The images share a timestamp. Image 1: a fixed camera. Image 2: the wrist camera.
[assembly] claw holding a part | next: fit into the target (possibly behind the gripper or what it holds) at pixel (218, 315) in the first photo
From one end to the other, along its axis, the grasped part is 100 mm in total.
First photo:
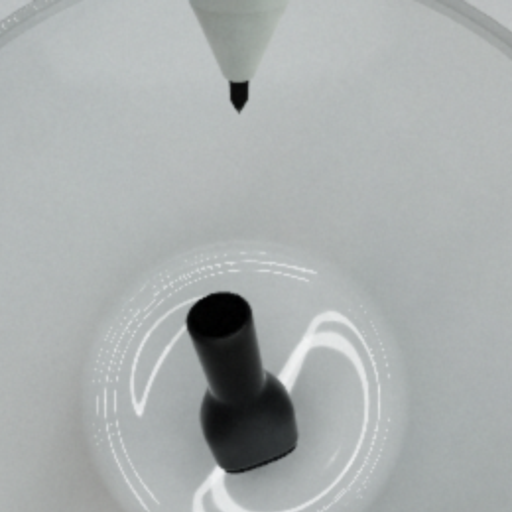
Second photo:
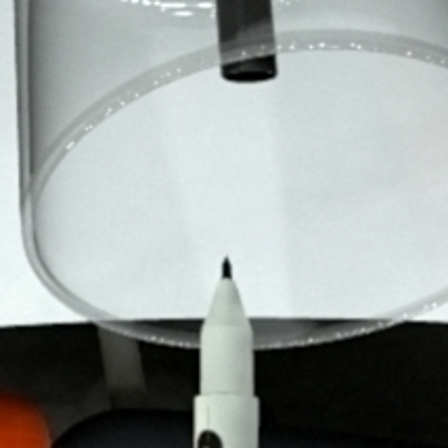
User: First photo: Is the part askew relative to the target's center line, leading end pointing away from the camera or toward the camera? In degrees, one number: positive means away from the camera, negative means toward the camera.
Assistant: +11
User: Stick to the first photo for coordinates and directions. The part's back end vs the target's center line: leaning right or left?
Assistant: right
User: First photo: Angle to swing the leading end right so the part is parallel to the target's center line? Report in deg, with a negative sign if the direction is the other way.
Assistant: +7
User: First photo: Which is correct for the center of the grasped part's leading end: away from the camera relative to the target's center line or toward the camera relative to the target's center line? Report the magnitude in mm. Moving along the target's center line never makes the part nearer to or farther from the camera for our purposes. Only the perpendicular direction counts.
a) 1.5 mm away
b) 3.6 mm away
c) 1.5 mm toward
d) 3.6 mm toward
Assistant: d
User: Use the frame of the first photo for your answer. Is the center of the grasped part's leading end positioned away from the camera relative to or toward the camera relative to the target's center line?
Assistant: toward
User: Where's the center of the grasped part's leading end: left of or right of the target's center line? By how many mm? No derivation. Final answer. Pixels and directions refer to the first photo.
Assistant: 8.0 mm right
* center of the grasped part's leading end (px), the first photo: x=239, y=114
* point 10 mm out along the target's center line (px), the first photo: x=204, y=268
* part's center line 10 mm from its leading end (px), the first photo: x=239, y=31
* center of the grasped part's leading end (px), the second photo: x=226, y=254
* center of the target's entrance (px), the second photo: x=249, y=76
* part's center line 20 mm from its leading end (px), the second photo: x=226, y=365
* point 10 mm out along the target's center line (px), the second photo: x=253, y=128
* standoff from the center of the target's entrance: 33.8 mm
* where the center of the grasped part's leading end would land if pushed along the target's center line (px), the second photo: x=212, y=69
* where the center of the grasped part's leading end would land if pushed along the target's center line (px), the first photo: x=274, y=320
